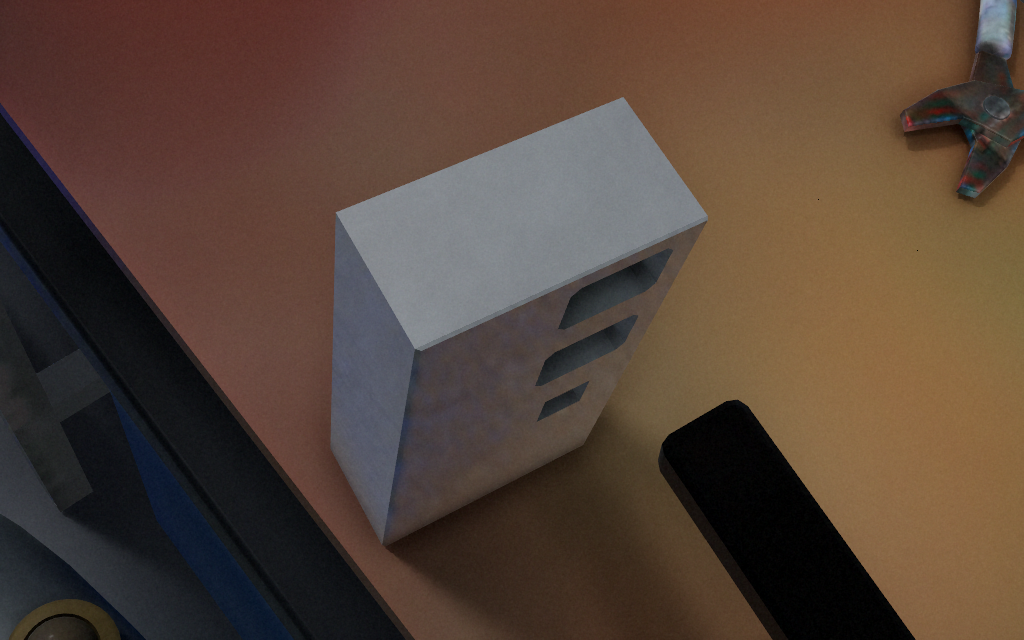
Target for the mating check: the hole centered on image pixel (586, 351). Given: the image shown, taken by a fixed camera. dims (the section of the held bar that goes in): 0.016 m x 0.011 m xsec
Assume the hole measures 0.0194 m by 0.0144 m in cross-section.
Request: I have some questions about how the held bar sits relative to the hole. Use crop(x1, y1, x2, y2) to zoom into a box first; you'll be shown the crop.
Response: crop(360, 40, 960, 640)
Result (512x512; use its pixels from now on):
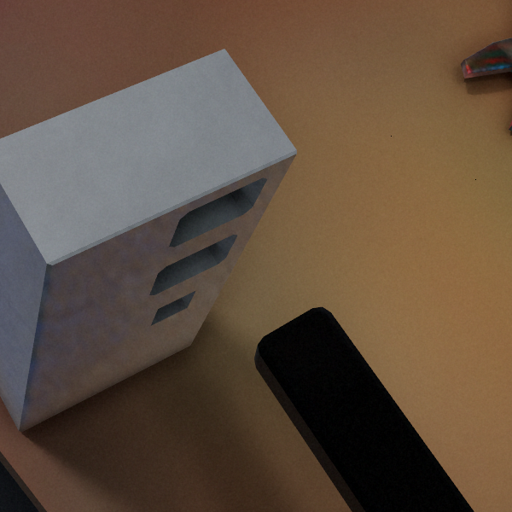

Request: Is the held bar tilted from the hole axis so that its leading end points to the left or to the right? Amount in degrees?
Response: left, 1.3°

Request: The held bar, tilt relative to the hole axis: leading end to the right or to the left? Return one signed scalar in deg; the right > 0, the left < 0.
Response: -1.3

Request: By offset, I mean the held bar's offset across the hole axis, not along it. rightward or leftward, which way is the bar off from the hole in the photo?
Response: rightward

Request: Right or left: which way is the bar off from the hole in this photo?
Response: It's off to the right.

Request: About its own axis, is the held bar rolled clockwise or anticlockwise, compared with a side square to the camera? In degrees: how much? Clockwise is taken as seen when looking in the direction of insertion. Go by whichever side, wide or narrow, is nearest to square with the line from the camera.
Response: clockwise, 16.0°

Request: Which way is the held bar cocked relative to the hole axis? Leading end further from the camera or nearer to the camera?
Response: further

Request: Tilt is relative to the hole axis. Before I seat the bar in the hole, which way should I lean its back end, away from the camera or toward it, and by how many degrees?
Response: Away from the camera, by 3.0 degrees.

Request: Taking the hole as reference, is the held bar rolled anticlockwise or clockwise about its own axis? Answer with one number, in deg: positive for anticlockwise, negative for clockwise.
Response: +9.9

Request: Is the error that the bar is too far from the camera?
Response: No

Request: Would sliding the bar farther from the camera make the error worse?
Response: No
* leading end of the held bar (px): (285, 329)
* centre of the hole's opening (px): (193, 265)
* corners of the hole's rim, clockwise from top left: (159, 269), (239, 231), (224, 261), (148, 298)
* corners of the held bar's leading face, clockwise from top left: (254, 339), (322, 300), (314, 320), (250, 358)
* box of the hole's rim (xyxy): [148, 231, 239, 298]
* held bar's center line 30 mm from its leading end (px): (379, 465)
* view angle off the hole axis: 74.2°
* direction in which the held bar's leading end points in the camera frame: [-0.50, -0.78, 0.37]
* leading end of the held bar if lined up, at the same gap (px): (253, 359)
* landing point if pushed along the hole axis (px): (222, 233)
